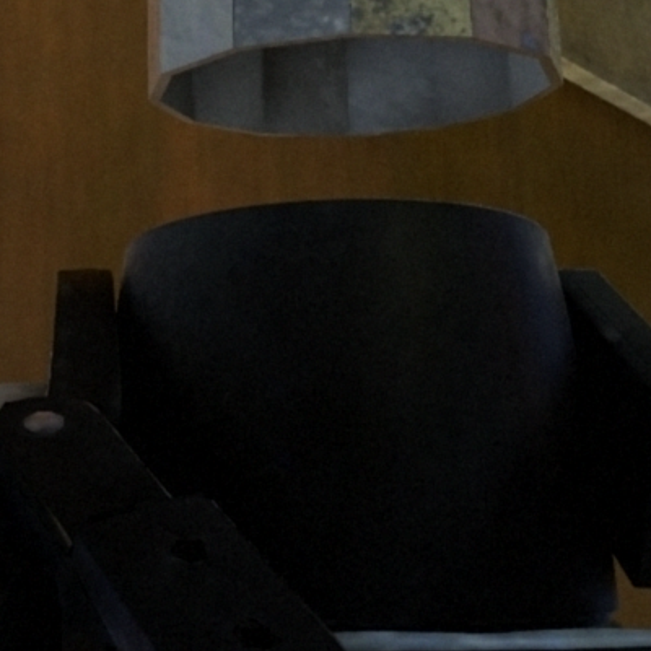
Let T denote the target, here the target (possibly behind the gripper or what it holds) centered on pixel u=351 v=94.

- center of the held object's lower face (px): (331,244)
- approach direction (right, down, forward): [-0.01, -0.97, 0.23]
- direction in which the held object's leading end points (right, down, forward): [-0.01, -0.96, 0.28]
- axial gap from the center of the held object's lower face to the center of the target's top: 17.9 mm
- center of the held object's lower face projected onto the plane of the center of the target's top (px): (324,103)
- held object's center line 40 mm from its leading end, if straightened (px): (346,585)

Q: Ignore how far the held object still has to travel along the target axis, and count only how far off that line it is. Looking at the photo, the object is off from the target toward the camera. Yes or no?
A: No

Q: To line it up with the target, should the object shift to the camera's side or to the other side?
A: the camera's side

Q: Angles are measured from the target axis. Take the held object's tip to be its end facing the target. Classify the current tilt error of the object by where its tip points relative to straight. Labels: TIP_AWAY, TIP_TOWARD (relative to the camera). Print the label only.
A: TIP_AWAY

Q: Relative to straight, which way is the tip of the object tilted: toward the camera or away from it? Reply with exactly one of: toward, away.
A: away
